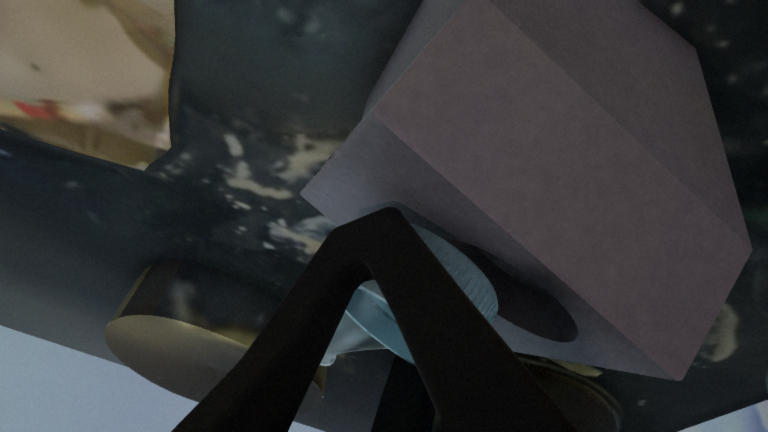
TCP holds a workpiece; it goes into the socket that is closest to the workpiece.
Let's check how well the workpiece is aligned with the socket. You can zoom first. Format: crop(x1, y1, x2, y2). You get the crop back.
crop(250, 52, 630, 432)
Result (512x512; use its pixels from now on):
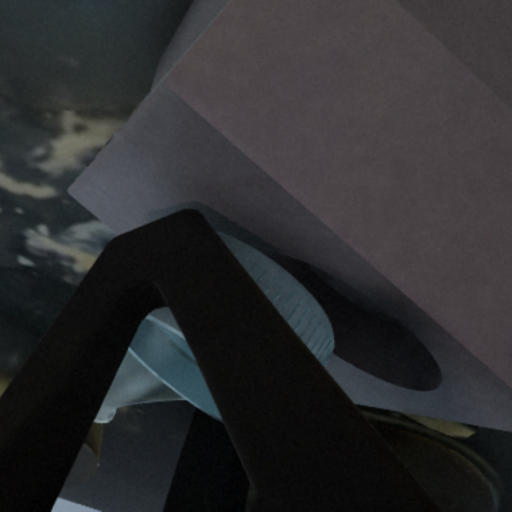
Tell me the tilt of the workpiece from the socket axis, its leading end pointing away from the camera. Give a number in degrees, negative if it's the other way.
6
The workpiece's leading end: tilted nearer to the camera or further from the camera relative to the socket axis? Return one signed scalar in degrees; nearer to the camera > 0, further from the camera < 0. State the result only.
-6
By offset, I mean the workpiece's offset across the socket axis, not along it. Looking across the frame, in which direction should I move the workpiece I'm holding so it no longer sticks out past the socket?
To the right.
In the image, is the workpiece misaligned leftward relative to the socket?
Yes
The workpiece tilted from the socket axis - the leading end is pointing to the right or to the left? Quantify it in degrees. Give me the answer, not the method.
Left, 1°
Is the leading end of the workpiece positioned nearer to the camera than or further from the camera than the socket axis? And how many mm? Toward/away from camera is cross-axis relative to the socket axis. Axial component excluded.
Nearer, 0.9 mm
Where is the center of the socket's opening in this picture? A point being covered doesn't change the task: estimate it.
[339, 322]
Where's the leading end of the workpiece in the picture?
[250, 290]
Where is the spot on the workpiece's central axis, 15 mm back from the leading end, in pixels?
[194, 369]
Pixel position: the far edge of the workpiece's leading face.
[236, 319]
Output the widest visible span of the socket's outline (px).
230 px
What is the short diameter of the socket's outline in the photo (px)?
66 px
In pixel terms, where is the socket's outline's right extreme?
[435, 390]
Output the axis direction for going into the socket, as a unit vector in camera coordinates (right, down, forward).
[0.59, -0.76, 0.28]
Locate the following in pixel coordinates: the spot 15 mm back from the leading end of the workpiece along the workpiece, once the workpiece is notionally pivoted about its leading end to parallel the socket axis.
[192, 370]
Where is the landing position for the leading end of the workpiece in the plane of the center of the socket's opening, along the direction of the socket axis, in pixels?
[265, 269]
